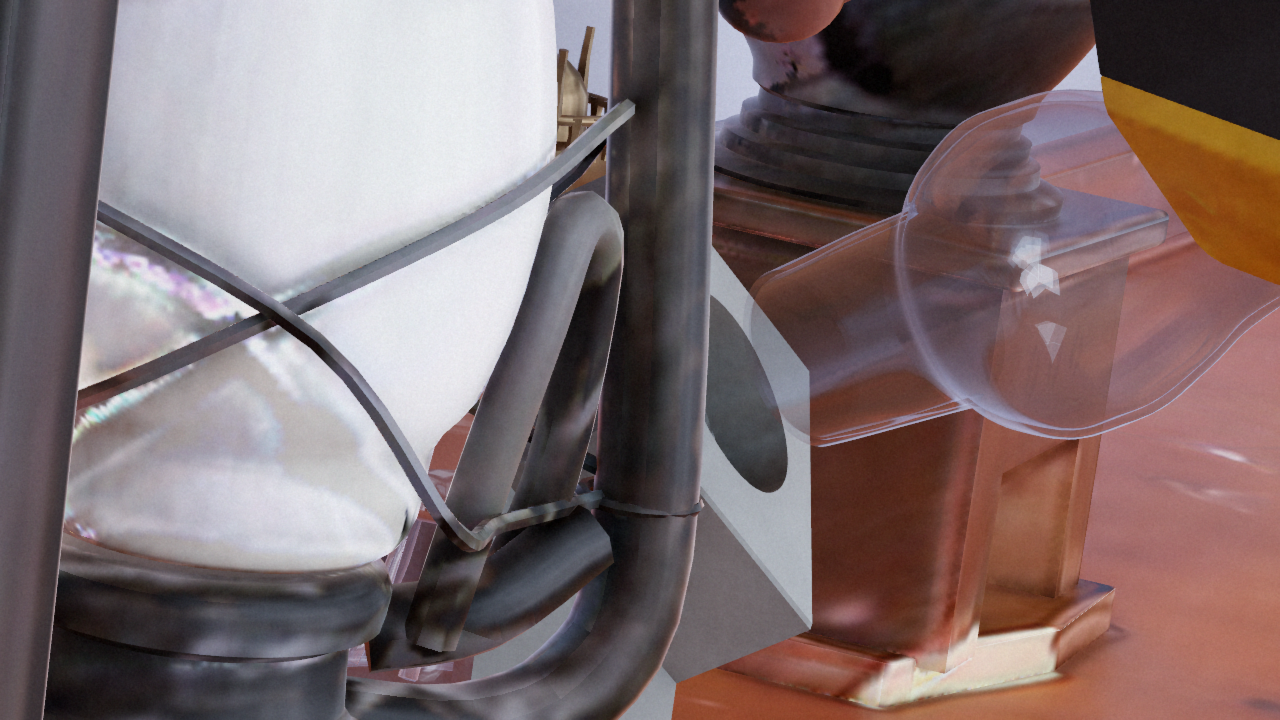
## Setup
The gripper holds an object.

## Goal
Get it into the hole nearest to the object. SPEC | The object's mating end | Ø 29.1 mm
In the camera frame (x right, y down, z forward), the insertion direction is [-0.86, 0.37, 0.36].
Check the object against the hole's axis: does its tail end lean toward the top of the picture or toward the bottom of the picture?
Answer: Down
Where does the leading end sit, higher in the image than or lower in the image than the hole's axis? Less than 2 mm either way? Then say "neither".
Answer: neither
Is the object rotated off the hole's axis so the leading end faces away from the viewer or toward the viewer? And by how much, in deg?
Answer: Away, 15 degrees
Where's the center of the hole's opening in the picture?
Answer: (733, 390)
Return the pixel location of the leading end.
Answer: (801, 357)
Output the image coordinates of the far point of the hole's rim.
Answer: (767, 376)
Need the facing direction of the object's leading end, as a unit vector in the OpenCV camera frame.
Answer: [-0.76, 0.28, 0.59]
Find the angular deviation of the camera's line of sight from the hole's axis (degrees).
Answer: 70 degrees
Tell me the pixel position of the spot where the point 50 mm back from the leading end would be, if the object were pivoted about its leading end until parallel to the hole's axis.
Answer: (1098, 232)
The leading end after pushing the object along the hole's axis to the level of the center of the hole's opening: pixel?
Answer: (727, 389)
